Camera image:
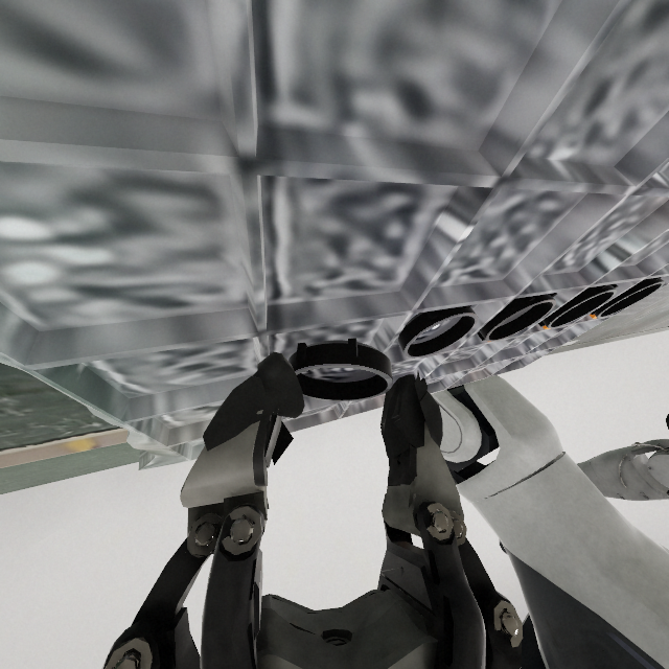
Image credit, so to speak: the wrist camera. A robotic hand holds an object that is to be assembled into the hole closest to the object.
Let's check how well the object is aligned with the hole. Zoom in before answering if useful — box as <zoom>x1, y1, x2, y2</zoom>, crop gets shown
<zoom>220, 230, 510, 520</zoom>
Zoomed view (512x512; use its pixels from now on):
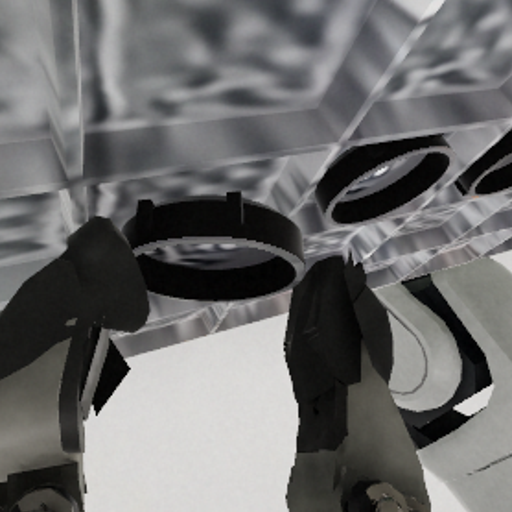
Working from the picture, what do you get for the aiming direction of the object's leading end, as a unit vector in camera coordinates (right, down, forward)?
[0.02, -0.86, 0.51]
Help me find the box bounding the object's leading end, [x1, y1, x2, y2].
[127, 191, 295, 262]
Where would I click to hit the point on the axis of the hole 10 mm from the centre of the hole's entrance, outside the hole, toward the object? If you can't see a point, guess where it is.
(210, 251)
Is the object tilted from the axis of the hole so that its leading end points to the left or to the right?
right
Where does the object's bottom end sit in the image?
(210, 232)
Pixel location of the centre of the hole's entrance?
(200, 221)
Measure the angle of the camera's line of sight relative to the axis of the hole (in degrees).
64.4 degrees
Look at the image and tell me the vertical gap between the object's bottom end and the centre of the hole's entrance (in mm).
9.2 mm
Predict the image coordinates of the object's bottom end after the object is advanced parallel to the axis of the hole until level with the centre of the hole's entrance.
(200, 203)
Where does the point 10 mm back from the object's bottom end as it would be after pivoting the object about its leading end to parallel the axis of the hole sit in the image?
(223, 267)
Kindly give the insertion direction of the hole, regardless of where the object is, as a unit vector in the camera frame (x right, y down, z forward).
[-0.30, -0.81, 0.50]
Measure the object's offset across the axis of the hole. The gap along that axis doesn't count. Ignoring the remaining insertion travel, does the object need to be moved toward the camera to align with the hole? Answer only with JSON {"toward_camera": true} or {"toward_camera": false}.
{"toward_camera": false}
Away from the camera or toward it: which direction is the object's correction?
Away from the camera.
